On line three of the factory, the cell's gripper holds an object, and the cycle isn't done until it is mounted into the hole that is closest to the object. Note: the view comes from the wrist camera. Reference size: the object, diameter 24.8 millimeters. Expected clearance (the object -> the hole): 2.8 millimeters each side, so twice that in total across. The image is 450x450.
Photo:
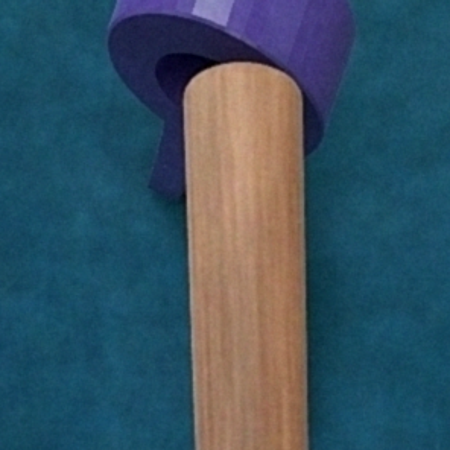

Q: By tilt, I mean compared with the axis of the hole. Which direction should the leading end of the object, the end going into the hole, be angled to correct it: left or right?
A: right
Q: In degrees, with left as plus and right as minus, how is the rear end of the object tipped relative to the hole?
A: -20°
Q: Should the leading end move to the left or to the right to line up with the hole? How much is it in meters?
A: left, 0.005 m
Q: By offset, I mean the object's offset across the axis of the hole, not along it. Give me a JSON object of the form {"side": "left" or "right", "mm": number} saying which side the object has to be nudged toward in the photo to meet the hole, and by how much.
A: {"side": "left", "mm": 5}
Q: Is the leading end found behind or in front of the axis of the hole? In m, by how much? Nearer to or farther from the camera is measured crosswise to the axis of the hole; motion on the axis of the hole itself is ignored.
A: in front, 0.019 m
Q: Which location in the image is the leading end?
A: (242, 89)
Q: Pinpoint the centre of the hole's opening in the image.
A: (216, 99)
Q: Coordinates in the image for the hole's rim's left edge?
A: (154, 68)
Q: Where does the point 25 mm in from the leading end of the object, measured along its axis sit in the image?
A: (246, 212)
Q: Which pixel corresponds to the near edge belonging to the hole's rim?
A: (226, 65)
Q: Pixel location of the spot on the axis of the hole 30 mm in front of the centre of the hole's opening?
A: (176, 220)
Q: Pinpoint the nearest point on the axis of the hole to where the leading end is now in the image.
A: (210, 118)
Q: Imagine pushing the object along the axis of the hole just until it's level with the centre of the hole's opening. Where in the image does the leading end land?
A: (250, 67)
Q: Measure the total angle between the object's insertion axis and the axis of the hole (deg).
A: 21°
